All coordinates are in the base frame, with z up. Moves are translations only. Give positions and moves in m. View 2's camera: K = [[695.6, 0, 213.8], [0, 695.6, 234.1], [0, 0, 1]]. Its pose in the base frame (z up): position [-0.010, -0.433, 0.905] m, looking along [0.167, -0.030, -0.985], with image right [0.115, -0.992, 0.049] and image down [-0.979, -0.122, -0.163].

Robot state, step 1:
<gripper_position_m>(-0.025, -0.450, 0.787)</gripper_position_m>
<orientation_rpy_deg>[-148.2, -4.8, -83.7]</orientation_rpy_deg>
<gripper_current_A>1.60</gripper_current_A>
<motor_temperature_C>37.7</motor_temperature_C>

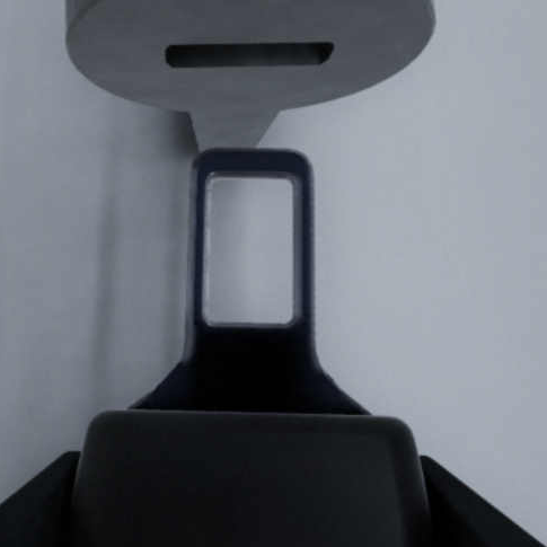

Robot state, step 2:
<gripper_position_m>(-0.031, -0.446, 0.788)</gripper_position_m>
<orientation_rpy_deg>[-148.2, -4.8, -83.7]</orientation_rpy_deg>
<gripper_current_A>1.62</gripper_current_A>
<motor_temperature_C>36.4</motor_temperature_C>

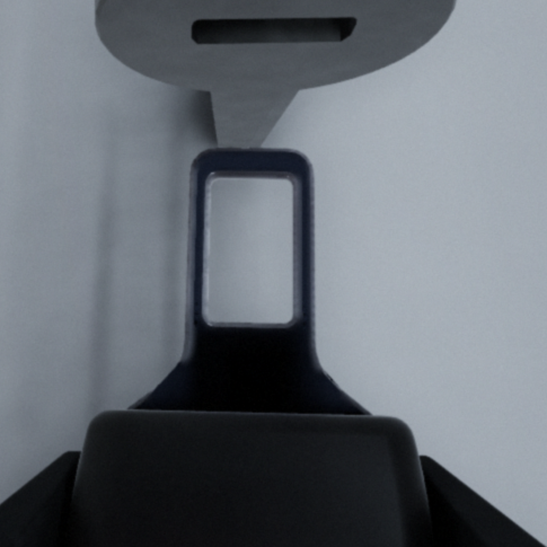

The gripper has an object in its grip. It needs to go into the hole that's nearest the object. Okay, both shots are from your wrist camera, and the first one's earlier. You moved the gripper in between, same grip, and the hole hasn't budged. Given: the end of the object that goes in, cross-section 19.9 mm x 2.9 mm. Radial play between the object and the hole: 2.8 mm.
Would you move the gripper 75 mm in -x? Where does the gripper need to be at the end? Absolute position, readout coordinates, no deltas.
(-0.106, -0.446, 0.788)

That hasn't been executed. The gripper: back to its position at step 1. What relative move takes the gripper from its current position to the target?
(0.006, -0.004, -0.001)
